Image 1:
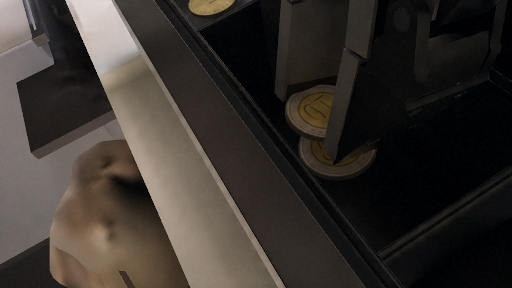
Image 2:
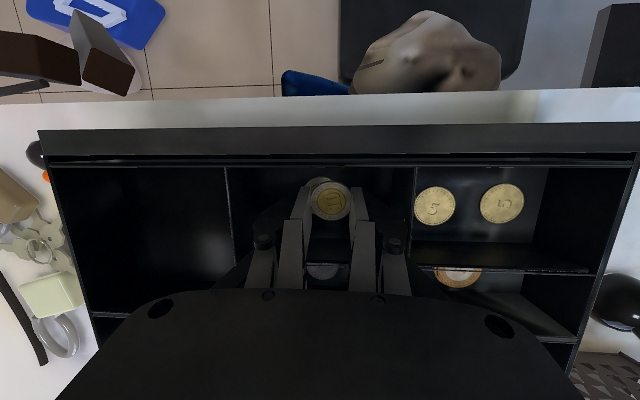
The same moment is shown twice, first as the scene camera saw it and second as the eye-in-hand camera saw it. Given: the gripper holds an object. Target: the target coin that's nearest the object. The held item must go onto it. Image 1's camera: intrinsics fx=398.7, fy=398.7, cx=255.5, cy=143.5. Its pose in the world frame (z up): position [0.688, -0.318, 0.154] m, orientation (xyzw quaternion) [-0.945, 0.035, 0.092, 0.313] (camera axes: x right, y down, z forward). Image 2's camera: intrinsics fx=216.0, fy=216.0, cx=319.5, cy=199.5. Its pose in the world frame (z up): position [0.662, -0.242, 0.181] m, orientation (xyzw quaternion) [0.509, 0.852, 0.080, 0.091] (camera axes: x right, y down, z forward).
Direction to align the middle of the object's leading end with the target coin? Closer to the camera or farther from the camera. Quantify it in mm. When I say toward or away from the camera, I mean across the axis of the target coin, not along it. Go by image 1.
closer, 6 mm
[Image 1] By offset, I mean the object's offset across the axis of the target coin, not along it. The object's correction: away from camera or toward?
Toward the camera.
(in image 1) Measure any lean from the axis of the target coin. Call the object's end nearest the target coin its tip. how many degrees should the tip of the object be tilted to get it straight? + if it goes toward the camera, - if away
-6°
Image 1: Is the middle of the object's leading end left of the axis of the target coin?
yes
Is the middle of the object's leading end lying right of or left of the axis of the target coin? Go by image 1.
left
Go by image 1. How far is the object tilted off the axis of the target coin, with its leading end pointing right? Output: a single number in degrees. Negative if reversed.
-10
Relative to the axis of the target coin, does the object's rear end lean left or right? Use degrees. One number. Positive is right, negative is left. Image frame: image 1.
10
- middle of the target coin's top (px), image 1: (336, 144)
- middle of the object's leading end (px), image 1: (324, 113)
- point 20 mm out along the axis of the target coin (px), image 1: (334, 106)
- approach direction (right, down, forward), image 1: [0.20, 0.58, 0.79]
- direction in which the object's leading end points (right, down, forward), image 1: [0.02, 0.68, 0.74]
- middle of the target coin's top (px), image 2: (321, 196)
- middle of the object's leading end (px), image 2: (331, 200)
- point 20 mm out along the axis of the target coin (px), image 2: (318, 204)
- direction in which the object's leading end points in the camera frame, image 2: [0.06, -0.42, 0.91]
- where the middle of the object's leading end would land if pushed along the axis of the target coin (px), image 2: (331, 197)
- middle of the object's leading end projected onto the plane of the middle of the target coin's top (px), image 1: (326, 130)
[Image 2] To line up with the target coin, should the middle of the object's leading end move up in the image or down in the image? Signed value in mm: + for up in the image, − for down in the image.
0
